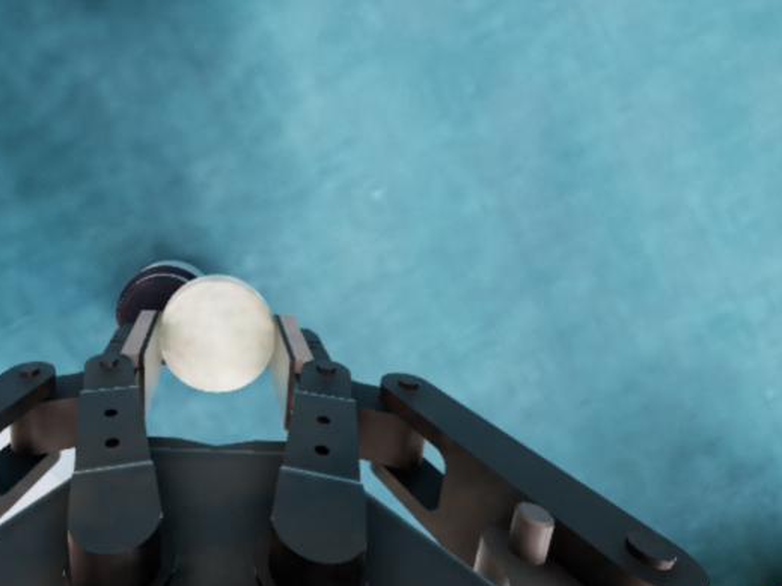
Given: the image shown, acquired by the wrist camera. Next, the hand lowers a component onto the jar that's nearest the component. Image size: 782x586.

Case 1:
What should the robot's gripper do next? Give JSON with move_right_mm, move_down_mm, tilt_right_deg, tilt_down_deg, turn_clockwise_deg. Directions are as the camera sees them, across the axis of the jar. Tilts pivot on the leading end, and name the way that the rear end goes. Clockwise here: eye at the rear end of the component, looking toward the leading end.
{"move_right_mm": -20.5, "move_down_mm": -0.9, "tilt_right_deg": 0, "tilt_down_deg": -4, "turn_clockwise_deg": 0}
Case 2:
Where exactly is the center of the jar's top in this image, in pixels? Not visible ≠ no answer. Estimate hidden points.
(162, 322)
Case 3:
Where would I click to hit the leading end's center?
(216, 328)
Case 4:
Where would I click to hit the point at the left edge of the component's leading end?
(161, 327)
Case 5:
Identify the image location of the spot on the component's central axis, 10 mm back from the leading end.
(216, 337)
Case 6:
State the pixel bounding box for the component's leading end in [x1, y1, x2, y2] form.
[162, 274, 272, 379]
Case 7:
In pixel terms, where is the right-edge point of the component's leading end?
(272, 328)
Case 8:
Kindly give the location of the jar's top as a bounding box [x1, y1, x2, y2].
[117, 277, 207, 366]
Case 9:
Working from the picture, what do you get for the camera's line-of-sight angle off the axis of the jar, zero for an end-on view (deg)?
15
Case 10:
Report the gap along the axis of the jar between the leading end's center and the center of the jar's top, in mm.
5
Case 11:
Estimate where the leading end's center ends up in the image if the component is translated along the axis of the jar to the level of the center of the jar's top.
(217, 324)
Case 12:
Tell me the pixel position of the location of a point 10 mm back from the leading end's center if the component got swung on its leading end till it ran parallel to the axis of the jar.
(216, 335)
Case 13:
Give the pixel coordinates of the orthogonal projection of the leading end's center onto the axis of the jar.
(160, 325)
